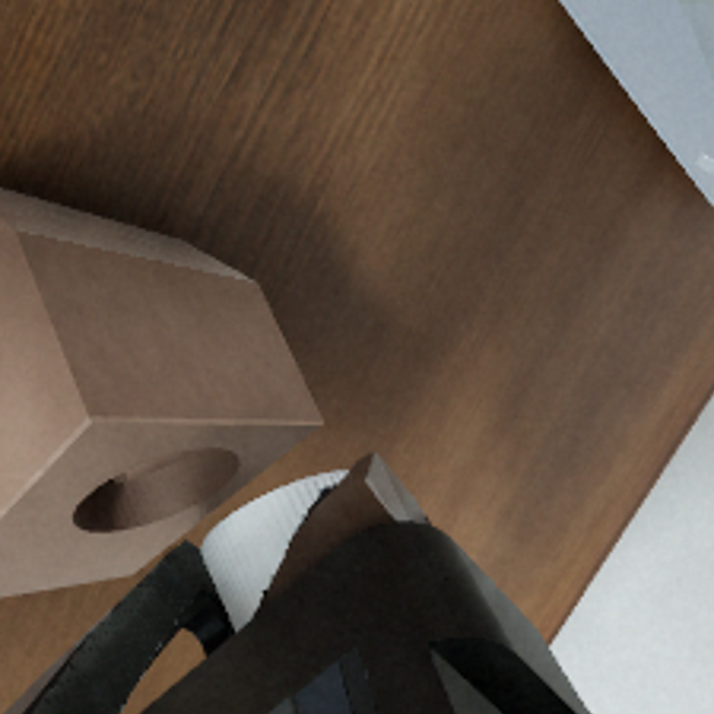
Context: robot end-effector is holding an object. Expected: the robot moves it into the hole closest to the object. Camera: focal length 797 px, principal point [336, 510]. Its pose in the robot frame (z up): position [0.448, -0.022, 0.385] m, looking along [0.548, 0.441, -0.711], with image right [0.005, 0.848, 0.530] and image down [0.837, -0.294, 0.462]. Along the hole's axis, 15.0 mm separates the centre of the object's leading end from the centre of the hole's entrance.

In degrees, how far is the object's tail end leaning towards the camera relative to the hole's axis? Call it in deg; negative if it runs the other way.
2
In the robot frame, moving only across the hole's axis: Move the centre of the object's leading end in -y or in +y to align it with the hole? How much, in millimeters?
14.8 mm -y
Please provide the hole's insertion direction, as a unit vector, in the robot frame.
[-0.61, 0.01, -0.79]
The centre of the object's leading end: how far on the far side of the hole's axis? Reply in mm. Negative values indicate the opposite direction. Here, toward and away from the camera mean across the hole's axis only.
-7.1
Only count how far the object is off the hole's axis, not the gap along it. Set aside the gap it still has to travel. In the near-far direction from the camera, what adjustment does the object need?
Move it farther from the camera.
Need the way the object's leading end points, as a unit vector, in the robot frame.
[-0.58, 0.02, -0.81]
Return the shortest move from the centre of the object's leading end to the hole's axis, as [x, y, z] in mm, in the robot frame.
[9.8, -14.8, -7.9]
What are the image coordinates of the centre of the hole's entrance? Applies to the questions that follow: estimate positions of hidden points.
[159, 492]
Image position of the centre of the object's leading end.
[284, 517]
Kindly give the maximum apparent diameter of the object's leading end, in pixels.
180
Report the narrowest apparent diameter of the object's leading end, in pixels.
52
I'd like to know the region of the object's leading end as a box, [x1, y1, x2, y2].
[200, 470, 365, 559]
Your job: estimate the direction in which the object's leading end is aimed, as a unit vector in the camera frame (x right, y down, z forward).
[-0.42, -0.87, 0.27]
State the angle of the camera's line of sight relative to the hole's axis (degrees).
70
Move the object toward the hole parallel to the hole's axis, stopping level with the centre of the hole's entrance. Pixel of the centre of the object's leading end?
[250, 439]
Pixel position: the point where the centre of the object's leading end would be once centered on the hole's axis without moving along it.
[190, 568]
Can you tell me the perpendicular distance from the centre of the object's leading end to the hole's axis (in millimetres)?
19.5
